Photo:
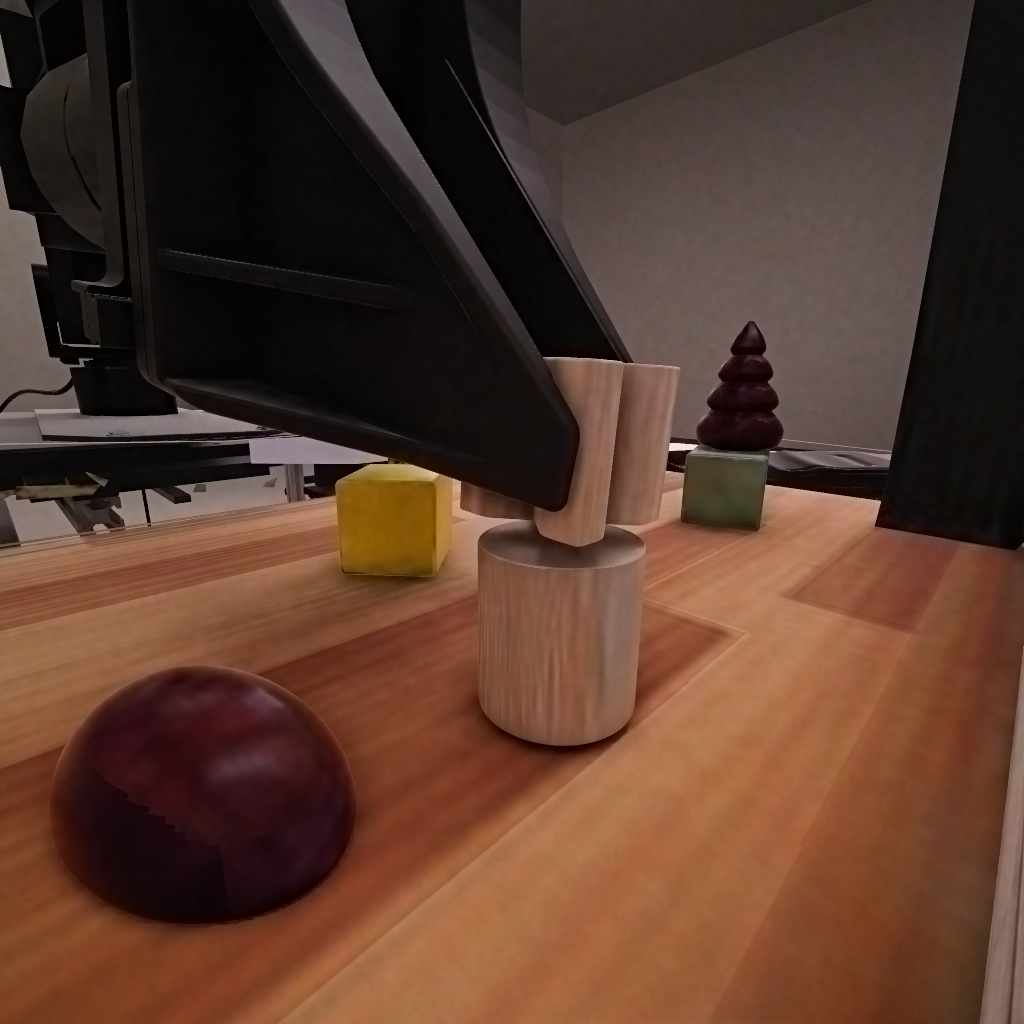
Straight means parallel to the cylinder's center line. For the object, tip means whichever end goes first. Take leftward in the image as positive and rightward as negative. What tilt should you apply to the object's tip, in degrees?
-3°
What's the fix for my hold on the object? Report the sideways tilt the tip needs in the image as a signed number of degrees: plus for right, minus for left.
3°
